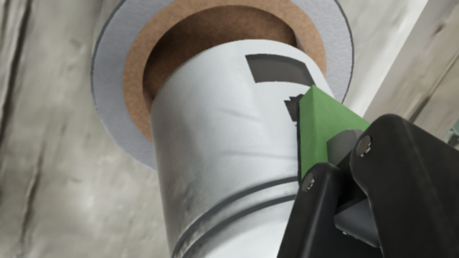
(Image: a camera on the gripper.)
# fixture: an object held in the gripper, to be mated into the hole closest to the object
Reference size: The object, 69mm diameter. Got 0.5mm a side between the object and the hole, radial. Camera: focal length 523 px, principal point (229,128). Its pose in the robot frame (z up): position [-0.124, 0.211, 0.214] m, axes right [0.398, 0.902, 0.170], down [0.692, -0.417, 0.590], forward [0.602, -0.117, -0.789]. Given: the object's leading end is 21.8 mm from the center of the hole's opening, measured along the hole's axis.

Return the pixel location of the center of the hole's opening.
(227,84)
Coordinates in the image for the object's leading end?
(239,113)
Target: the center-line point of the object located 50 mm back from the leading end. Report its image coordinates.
(274,219)
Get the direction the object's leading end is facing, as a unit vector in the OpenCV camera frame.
[-0.20, -0.70, 0.69]
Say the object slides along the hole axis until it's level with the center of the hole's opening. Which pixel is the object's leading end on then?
(230,84)
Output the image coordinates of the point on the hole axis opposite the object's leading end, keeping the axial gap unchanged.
(236,113)
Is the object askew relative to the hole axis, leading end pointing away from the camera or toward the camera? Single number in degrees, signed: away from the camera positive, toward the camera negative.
-9
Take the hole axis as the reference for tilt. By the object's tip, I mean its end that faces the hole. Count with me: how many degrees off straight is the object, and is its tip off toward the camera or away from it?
9 degrees, toward the camera.
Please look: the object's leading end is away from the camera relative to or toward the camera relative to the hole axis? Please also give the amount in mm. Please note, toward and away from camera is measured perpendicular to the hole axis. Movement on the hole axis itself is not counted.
Away, 0.5 mm
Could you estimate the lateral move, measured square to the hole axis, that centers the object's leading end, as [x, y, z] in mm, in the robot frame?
[-0.7, -1.1, 0.0]
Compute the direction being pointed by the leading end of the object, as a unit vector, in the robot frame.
[-0.15, 0.03, -0.99]
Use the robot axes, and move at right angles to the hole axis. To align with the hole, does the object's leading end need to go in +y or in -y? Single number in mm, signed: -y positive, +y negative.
1.1
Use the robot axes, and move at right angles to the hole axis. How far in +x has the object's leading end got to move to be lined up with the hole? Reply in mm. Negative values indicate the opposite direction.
-0.7
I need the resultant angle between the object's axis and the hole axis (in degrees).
9°
